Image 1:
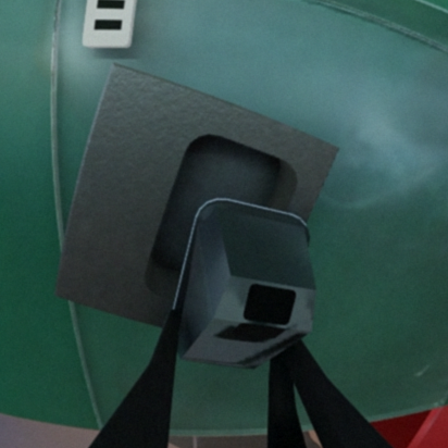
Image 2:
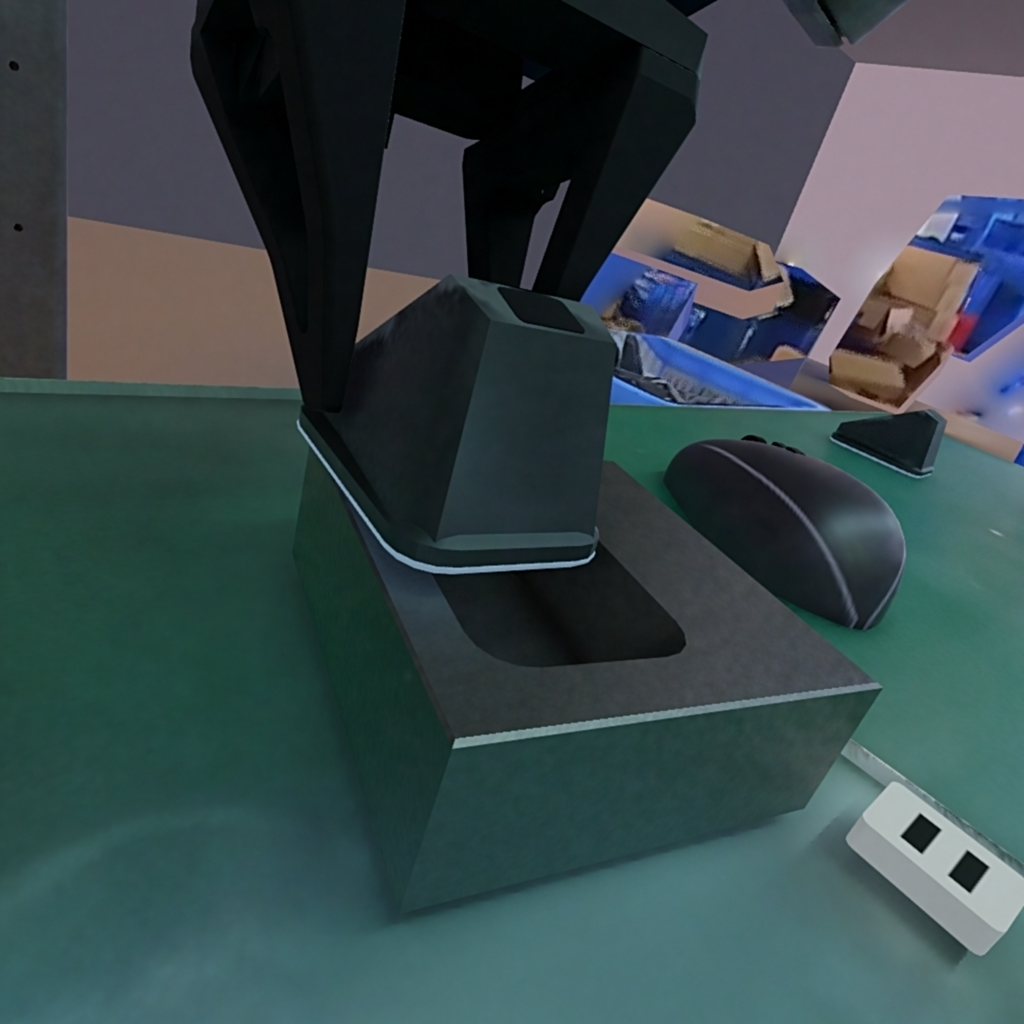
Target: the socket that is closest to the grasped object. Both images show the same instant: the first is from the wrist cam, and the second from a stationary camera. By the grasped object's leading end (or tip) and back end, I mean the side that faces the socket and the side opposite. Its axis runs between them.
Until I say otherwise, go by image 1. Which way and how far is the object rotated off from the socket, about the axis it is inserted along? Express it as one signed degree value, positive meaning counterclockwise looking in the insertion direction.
+6°
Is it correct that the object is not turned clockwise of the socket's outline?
Yes
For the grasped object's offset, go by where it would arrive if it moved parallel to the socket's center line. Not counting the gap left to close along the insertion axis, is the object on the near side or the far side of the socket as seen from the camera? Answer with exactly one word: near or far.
far
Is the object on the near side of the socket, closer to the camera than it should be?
No
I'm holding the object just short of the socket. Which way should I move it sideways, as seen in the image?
Left.
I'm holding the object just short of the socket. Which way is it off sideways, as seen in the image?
Right.
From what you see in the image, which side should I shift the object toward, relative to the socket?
The left
